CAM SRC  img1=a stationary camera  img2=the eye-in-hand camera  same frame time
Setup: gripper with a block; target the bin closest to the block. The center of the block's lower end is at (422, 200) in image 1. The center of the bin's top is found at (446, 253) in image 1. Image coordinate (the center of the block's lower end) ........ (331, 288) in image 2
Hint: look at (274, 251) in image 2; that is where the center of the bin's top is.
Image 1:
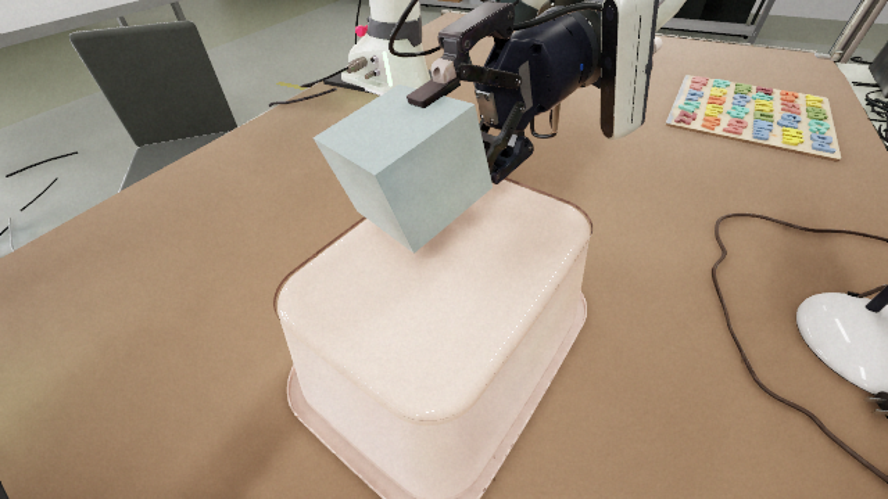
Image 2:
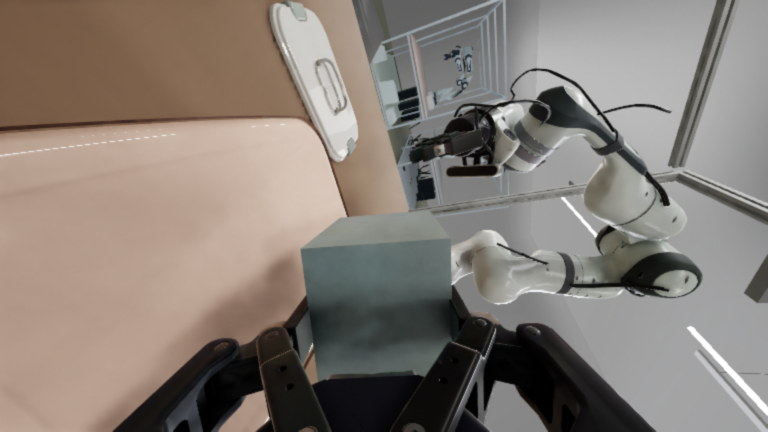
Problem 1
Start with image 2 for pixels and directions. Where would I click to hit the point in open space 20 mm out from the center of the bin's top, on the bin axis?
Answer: (296, 248)
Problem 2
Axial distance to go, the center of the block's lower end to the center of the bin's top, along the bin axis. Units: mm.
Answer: 42.1 mm
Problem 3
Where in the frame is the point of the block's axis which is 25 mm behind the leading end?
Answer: (364, 286)
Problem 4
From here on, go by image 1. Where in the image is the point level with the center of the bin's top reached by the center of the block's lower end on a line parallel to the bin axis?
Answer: (425, 235)
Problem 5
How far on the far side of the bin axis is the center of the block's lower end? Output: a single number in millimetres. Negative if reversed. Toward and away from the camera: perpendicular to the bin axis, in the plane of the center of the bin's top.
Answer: 26.0
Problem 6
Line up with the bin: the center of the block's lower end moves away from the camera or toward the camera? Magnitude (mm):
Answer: 26.0 mm toward
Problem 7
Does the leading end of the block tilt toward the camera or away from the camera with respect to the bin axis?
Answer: Away
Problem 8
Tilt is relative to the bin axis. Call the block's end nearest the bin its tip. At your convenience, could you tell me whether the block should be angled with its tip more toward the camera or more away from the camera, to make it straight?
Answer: Toward
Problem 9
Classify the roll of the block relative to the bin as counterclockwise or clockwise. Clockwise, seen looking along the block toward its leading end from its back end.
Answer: Clockwise
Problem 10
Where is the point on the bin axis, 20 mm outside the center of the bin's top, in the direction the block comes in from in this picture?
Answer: (446, 237)
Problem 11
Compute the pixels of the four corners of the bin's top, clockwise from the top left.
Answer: (283, 295), (451, 167), (582, 218), (437, 409)
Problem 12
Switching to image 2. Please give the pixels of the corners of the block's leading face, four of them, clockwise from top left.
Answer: (299, 248), (338, 217), (348, 310), (319, 395)
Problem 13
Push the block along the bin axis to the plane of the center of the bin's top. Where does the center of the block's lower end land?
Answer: (283, 290)
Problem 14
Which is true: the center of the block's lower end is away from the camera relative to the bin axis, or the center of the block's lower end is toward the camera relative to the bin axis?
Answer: Away
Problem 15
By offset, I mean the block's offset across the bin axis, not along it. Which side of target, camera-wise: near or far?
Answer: Far.
